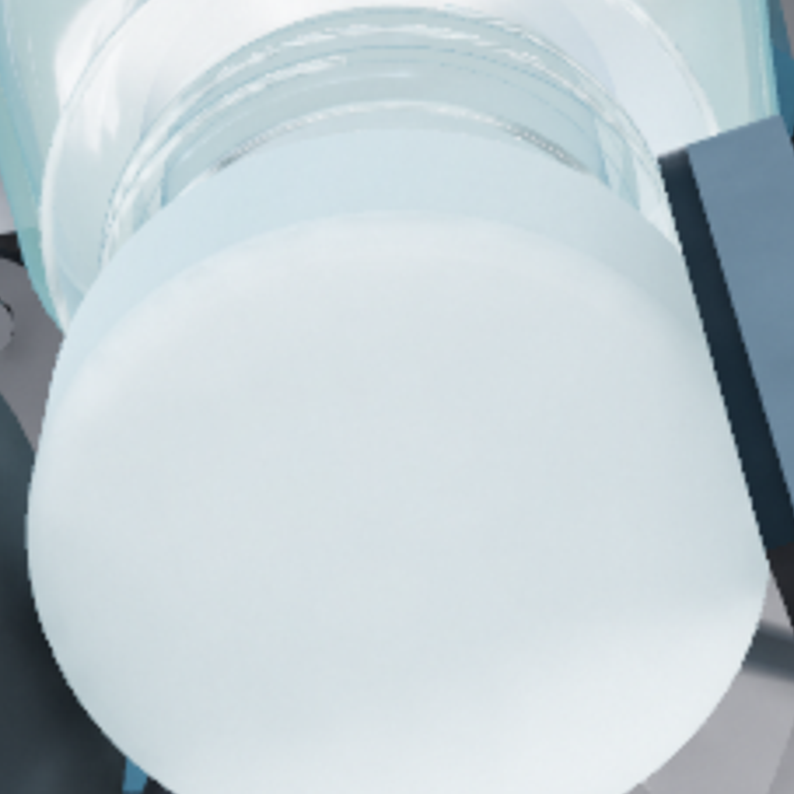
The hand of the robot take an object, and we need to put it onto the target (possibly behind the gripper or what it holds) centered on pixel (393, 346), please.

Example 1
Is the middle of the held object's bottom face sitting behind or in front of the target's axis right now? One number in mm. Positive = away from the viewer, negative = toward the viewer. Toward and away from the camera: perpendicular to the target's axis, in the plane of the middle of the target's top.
0
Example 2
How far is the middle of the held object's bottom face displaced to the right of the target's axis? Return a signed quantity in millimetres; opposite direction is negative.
0
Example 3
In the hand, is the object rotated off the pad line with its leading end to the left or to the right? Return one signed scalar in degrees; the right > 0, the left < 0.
0
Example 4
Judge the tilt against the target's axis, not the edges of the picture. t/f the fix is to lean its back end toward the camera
false
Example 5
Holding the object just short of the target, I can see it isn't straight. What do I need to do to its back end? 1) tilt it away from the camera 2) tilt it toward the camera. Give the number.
1
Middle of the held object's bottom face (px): (398, 454)
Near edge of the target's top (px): (380, 97)
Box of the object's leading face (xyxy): [46, 127, 750, 747]
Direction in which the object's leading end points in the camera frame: [0.01, -0.41, 0.91]
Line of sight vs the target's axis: 31°
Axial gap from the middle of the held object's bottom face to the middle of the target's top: 11 mm
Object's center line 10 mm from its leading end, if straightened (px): (403, 559)
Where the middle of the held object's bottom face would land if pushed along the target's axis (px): (392, 349)
